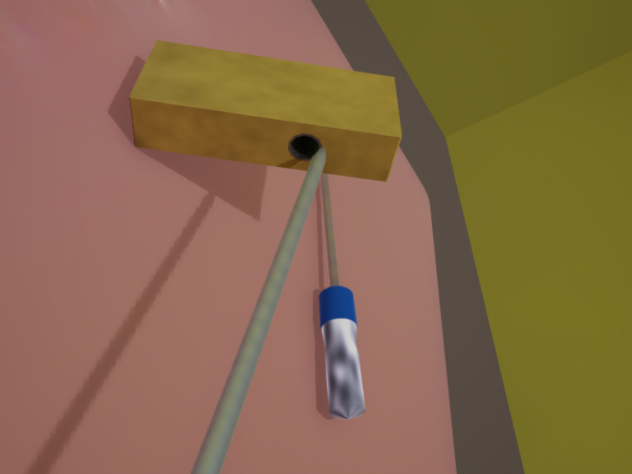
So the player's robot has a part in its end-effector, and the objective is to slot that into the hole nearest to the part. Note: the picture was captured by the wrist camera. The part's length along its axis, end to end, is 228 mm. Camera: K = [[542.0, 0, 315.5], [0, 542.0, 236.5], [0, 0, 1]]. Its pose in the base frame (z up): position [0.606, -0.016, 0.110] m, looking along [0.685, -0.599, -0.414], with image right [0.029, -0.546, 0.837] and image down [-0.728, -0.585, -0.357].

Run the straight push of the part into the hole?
Not yet. Swing the part's rear end 8 deg to the right and 11 deg away from the viewer, pivoting on its leading end. Shift the part 6 mm to the left. Then guide it straight in.

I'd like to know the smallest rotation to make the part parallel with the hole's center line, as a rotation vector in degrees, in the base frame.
[0, 1, 14]

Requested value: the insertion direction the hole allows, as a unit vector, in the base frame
[1.00, 0.00, 0.00]

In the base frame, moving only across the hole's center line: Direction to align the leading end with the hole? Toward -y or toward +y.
+y

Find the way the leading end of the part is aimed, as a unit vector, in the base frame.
[0.97, -0.24, 0.01]
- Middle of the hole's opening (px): (304, 147)
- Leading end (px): (322, 149)
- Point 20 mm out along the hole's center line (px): (301, 189)
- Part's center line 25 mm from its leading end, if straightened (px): (320, 203)
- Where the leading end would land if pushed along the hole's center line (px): (322, 144)
